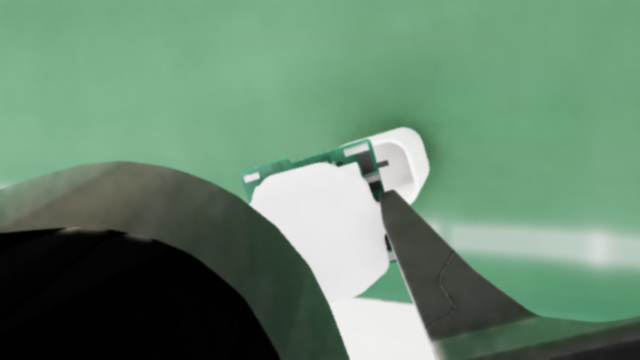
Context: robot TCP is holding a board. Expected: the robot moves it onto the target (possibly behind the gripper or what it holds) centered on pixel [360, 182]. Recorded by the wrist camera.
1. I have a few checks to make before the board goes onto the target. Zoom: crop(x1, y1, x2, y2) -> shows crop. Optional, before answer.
crop(160, 10, 510, 360)
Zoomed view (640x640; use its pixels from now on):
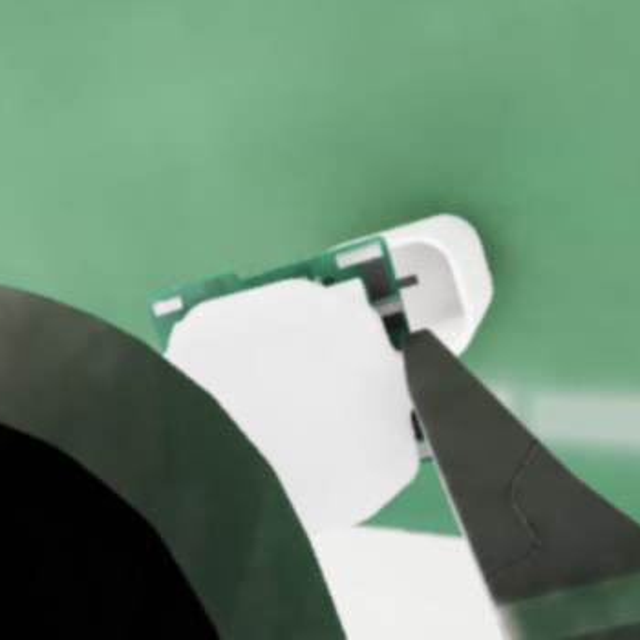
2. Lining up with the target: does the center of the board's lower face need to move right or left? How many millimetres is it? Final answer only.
left, 3.3 mm
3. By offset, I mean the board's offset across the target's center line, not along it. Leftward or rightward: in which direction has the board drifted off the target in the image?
Rightward
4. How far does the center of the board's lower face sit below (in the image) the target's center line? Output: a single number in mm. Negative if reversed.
-2.1
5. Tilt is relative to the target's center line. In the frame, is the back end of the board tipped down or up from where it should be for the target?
down
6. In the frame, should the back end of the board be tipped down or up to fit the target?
up
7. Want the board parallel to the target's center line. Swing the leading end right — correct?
yes
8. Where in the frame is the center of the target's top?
(367, 315)
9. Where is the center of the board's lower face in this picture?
(299, 384)
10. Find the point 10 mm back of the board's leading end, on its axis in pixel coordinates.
(295, 412)
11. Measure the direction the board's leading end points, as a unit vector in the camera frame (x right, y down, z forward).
[0.07, -0.31, 0.95]
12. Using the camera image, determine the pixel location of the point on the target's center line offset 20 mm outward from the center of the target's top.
(344, 335)
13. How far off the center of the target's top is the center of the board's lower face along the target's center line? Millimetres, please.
60.8 mm
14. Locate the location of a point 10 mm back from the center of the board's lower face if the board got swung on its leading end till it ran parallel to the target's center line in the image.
(279, 403)
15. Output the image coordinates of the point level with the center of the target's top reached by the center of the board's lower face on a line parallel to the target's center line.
(382, 306)
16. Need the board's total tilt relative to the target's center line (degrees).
14°
